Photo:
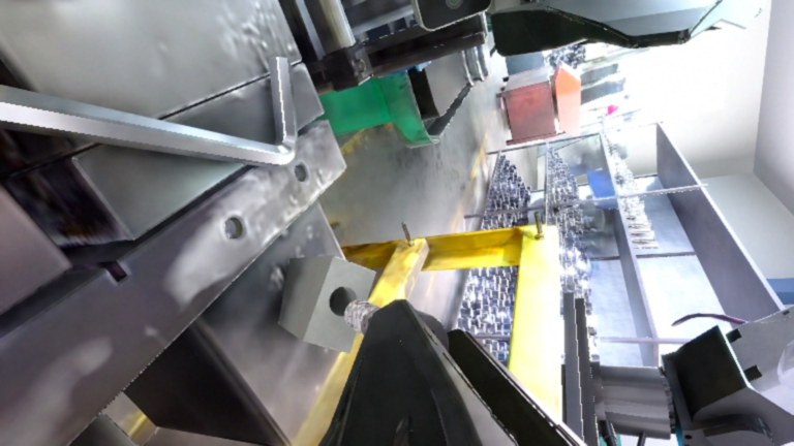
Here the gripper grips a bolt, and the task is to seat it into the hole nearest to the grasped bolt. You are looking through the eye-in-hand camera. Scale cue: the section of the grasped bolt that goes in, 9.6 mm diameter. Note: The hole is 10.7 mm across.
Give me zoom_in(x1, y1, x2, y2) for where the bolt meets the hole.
zoom_in(290, 250, 400, 360)
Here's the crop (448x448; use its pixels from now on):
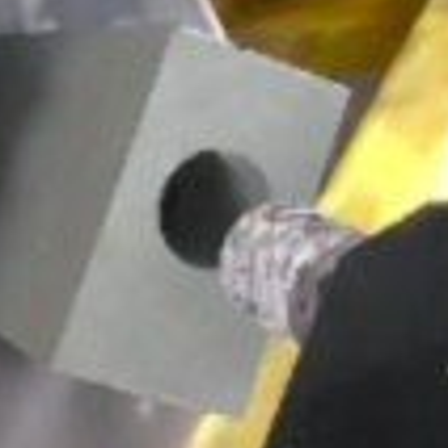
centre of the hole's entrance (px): (216, 208)
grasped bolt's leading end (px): (273, 258)
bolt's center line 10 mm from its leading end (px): (315, 281)
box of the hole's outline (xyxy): [158, 148, 272, 270]
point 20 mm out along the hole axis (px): (304, 230)
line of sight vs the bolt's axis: 21°
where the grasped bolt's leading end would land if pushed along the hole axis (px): (223, 243)
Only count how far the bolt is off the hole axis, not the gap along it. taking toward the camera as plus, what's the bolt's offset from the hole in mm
-2 mm
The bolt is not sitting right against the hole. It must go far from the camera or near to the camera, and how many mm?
Near to the camera, by 2 mm.
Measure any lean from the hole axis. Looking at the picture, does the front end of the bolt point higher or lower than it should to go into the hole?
higher
